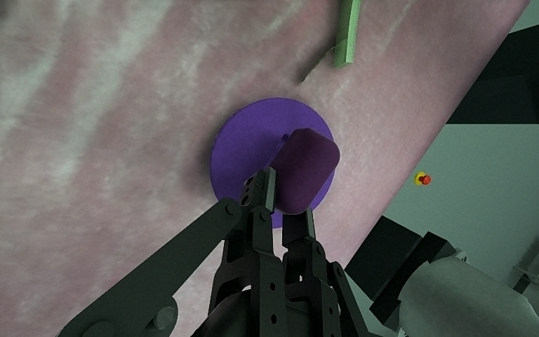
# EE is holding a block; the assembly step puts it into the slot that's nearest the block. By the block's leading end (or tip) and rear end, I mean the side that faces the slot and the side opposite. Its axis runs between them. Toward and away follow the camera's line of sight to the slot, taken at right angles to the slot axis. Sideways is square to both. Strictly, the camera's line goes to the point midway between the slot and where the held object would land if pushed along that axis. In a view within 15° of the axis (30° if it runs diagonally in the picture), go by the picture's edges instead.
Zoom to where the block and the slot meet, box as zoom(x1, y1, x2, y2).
zoom(210, 60, 370, 220)
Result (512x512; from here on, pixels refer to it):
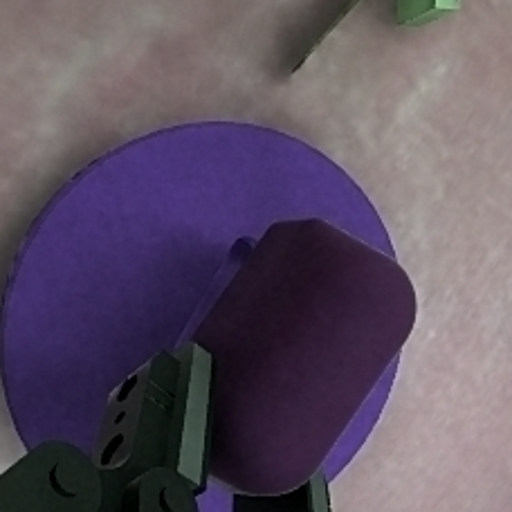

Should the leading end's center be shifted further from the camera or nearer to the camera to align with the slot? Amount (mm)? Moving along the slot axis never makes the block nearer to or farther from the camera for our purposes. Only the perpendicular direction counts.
Further, 7.3 mm

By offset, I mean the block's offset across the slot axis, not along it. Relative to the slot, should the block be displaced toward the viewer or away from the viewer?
Away from the viewer

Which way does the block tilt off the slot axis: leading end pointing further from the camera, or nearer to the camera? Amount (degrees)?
Nearer, 0.8°

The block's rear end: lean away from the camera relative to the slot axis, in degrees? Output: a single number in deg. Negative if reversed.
0.8

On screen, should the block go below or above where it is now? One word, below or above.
below

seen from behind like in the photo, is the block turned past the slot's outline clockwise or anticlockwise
clockwise

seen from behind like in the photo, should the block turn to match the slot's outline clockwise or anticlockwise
anticlockwise

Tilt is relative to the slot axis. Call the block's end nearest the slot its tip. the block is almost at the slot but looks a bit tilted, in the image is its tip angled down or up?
its tip is angled down.

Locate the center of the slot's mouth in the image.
(224, 348)

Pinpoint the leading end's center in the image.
(244, 346)

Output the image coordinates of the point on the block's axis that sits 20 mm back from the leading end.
(283, 360)

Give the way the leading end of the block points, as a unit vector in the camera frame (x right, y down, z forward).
[-0.36, -0.16, 0.92]

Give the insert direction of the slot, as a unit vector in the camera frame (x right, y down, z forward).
[-0.30, -0.23, 0.93]

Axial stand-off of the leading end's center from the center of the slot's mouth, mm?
25.3 mm

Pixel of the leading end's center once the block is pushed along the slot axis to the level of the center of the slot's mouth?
(211, 327)

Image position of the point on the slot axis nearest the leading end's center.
(258, 370)

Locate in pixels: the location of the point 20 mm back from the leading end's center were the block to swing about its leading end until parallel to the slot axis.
(278, 366)
